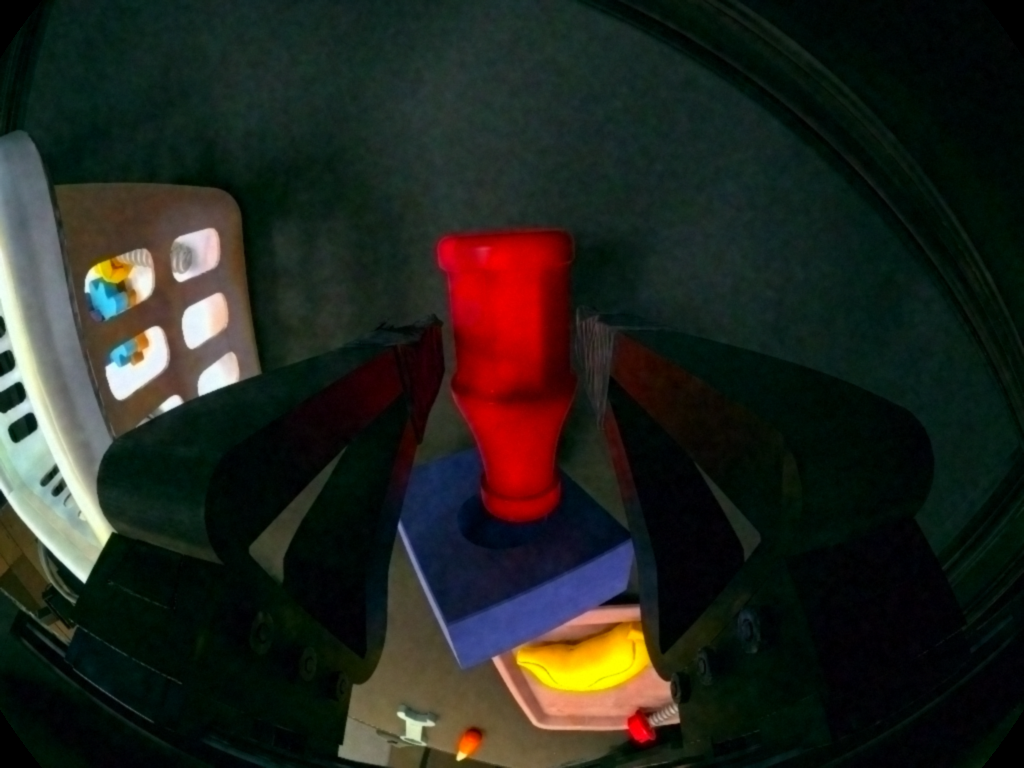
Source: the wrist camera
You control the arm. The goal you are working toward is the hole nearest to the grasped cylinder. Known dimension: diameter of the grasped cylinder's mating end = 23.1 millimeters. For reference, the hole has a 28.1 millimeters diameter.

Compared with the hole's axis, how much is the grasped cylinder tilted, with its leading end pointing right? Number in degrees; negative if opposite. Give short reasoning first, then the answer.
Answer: Leading end at x=521, y=498
50 mm back along its center line: x=511, y=335
If it were straight, that would be at x=509, y=338
The difference has a component of 2.1 px right
At about 4.13 px/mm, that's 2.1 / 4.13 = 0.5 mm
Its back end leans asin(0.5 / 50) = 1° that way, so its leading end points left
Final answer: -1

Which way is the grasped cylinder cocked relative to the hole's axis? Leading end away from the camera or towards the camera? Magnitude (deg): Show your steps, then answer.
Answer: If it were straight, the grasped cylinder would be seen about 49° from end-on
It's seen about 51° from end-on
Its back end leans 51 - 49 = 2° away from the camera, so its leading end points towards the camera
Final answer: towards, 2 degrees

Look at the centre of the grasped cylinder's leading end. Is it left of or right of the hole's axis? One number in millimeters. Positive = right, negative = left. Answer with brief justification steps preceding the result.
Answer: Leading end at x=521, y=498, hole at x=501, y=515
Gap along the axis ≈ 6.9 mm
Pushed straight in, it lands at x=522, y=514
Its miss has a component of 20.8 px right
Scale that way ≈ 3.25 px/mm
Offset = 20.8 / 3.25 = 6.4 mm
Final answer: 6.4
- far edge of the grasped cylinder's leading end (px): x=518, y=476
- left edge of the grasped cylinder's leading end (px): x=482, y=501
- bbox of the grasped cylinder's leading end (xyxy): [483, 476, 560, 524]
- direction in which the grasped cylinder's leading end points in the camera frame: [0.06, 0.92, 0.39]
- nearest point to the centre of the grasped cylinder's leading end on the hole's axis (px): x=499, y=499
